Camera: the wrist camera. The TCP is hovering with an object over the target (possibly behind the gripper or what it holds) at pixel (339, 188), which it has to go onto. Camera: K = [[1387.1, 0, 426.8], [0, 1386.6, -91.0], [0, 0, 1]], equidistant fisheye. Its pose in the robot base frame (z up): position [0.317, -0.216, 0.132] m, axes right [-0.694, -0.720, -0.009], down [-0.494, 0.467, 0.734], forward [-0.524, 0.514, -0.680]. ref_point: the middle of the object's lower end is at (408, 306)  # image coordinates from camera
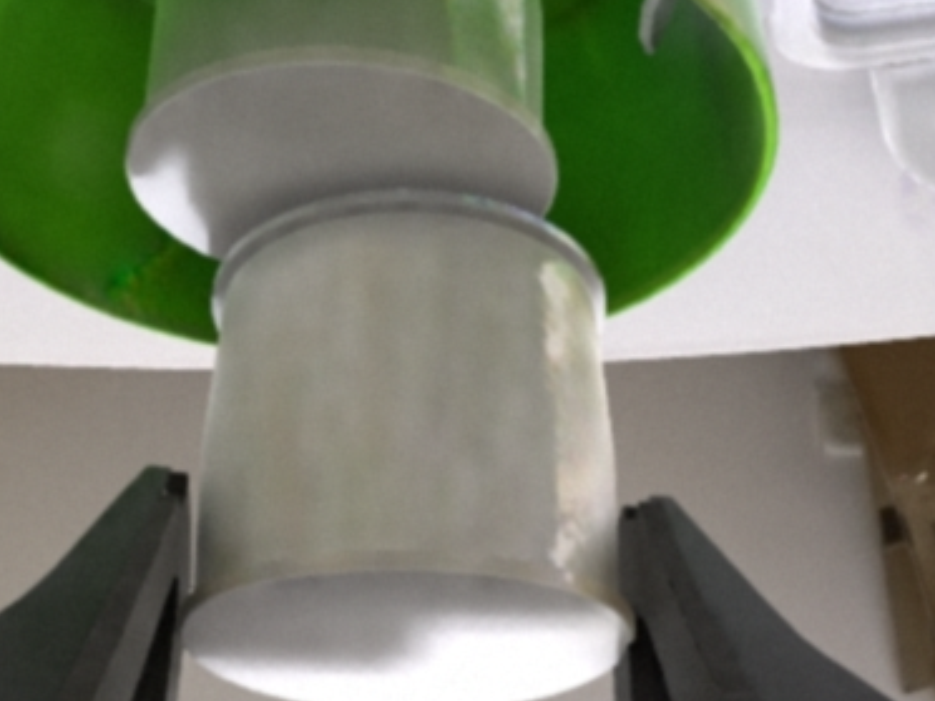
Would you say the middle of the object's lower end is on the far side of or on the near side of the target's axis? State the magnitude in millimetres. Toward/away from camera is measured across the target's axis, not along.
21.4 mm to the far side

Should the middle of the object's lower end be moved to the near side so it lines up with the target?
yes

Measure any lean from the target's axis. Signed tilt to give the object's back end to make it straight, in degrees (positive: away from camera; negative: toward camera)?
+7°

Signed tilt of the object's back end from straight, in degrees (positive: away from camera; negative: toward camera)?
-7°

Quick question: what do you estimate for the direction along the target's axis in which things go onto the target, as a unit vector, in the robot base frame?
[0.00, 0.00, -1.00]

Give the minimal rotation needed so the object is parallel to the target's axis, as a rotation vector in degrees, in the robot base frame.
[-5, -5, 0]

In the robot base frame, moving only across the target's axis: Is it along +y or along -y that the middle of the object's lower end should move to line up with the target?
-y

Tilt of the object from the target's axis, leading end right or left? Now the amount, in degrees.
0°

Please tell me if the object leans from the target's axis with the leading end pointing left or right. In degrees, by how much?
0°
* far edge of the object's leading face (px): (402, 401)
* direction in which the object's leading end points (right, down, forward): [0.00, -0.65, 0.76]
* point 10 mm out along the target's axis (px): (335, 266)
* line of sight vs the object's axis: 57°
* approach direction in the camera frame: [0.01, -0.73, 0.68]
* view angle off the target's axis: 59°
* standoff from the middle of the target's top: 3.9 mm
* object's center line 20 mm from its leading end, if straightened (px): (406, 455)
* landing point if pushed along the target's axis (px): (409, 278)
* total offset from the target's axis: 23.1 mm
